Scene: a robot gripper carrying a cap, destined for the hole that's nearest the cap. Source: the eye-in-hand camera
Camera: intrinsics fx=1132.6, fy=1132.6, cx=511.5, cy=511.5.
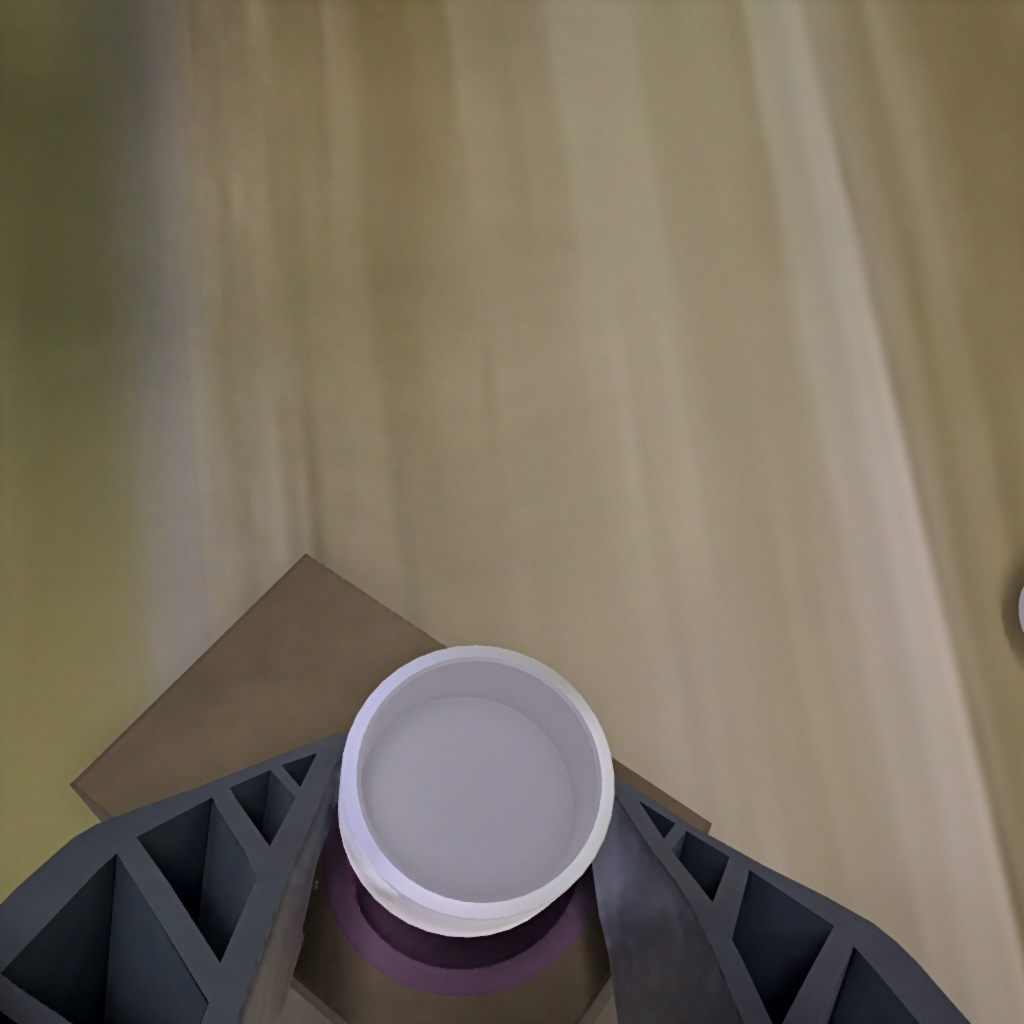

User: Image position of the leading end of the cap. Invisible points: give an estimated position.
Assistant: (464,806)
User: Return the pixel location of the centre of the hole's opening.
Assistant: (464,846)
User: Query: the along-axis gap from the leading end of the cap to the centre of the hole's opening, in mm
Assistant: 21
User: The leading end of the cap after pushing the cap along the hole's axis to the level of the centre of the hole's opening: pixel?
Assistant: (472,868)
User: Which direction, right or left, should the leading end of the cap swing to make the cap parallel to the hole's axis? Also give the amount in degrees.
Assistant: 9 degrees right
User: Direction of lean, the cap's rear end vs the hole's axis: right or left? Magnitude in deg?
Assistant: 9 degrees right
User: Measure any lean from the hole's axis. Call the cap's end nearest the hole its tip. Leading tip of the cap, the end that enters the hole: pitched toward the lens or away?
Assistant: Away
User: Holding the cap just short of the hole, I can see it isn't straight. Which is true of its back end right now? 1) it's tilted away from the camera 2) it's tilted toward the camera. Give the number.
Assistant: 2
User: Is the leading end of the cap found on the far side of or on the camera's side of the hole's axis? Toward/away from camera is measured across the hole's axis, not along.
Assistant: Camera's side
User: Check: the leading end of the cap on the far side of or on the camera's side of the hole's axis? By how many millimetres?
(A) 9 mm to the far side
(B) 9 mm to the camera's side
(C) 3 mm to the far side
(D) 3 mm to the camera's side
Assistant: D
